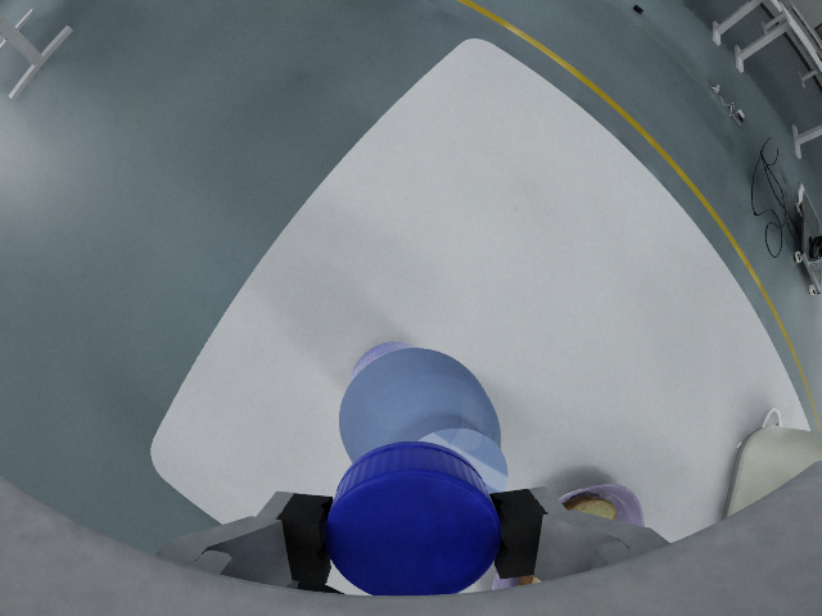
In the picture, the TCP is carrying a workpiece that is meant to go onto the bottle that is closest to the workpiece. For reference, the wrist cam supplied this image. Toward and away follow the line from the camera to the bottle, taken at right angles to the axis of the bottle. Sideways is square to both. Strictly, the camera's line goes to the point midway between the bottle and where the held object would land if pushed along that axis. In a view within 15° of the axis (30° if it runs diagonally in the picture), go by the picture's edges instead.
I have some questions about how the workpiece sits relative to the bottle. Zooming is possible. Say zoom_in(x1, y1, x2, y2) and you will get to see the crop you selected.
zoom_in(210, 226, 600, 616)
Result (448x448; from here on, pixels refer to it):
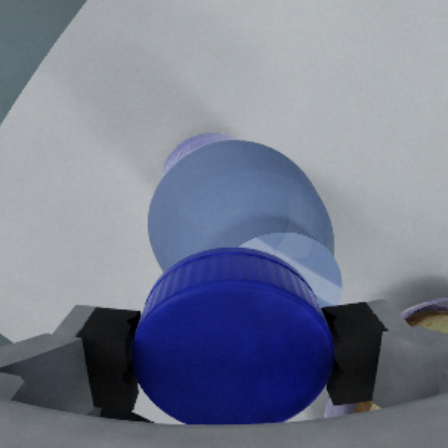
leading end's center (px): (231, 325)
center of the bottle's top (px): (279, 295)
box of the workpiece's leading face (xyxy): [144, 246, 318, 389]
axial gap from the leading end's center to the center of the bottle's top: 8.9 mm
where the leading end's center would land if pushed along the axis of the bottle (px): (226, 309)
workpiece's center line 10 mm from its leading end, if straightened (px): (238, 346)
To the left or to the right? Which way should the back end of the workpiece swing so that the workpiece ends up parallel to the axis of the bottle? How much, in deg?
8° right
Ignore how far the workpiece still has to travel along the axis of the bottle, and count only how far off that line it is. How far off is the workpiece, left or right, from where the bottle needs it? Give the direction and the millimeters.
13.6 mm left
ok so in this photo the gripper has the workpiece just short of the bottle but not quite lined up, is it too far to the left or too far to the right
too far to the left
